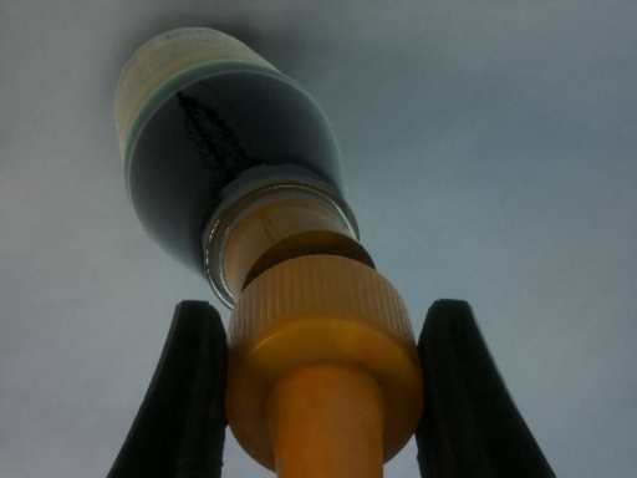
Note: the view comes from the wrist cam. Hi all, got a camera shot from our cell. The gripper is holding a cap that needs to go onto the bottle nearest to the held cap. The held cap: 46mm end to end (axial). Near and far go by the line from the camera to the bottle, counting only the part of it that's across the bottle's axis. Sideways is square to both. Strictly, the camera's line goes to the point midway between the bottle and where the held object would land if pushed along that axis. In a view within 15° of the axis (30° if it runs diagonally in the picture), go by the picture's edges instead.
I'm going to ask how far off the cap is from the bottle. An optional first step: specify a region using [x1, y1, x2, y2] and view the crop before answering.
[160, 108, 530, 478]
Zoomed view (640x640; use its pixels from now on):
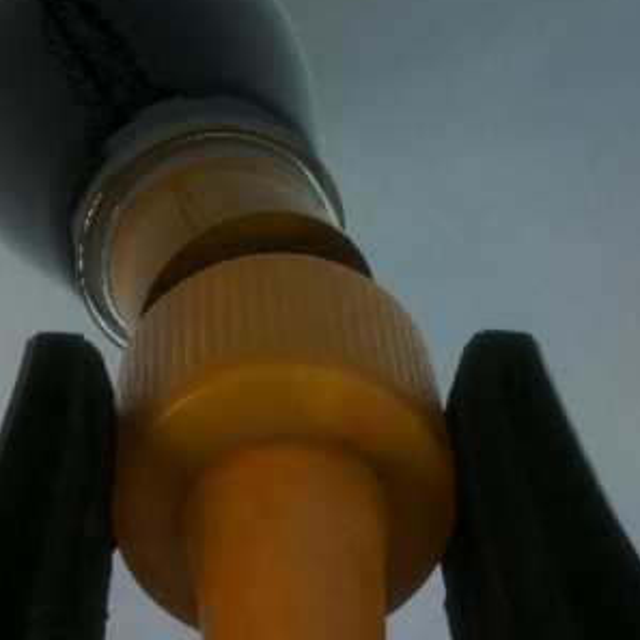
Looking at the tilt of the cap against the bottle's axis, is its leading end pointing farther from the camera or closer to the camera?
farther
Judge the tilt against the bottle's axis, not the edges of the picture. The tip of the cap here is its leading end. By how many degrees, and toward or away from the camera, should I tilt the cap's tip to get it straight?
7 degrees, toward the camera.
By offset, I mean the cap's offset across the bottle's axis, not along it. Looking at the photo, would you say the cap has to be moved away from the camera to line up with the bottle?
No
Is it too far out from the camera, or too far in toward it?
Too far out from the camera, 4.6 mm.
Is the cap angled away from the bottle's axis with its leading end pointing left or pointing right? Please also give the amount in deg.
right, 13°
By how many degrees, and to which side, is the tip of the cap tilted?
13° to the right
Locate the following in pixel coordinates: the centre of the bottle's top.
[260, 326]
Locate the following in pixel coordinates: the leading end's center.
[275, 394]
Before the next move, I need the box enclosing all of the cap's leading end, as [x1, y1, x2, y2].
[116, 251, 433, 525]
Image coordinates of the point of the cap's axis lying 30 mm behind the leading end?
[291, 597]
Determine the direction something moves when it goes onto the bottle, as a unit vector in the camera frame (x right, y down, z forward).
[-0.29, -0.39, 0.87]
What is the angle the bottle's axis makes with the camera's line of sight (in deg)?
33°
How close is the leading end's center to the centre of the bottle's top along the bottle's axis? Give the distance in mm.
4.9 mm
